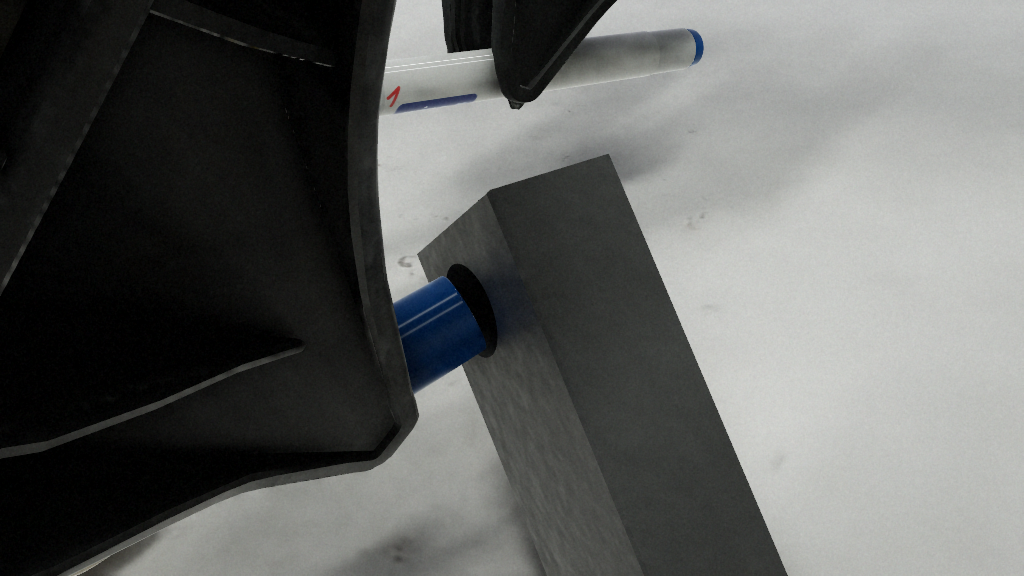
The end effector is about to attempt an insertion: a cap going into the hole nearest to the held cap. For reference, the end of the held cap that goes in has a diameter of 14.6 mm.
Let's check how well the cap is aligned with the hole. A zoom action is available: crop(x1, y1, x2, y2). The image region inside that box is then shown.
crop(400, 220, 610, 430)
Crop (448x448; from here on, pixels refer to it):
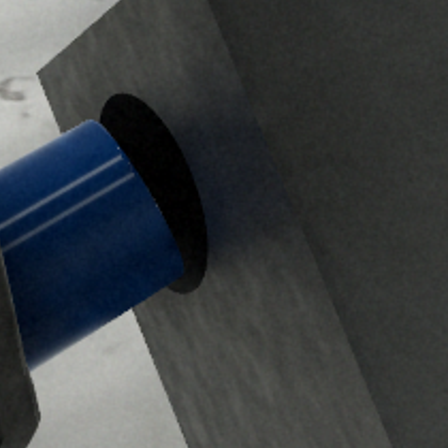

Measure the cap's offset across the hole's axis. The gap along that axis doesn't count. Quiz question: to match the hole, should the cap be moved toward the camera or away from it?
Away from it

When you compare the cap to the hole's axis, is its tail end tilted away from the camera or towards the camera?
away

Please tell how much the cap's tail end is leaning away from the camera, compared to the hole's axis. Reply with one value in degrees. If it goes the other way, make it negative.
16

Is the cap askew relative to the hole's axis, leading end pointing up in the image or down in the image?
up

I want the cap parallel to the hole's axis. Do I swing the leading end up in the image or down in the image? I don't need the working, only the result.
down

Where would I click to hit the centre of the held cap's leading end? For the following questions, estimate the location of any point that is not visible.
[139, 196]

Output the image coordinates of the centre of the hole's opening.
[150, 194]

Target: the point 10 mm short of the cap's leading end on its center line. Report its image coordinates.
[25, 261]

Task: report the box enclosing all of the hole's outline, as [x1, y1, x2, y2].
[97, 93, 207, 293]

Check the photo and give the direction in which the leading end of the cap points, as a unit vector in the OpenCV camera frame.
[0.85, -0.49, 0.19]

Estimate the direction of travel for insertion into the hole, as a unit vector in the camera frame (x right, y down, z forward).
[0.83, -0.31, 0.45]

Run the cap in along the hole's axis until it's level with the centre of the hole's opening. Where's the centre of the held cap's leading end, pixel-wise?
[165, 186]

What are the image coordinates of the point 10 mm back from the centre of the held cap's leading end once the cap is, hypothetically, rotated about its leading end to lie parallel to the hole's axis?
[23, 239]

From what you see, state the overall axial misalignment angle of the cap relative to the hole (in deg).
18°
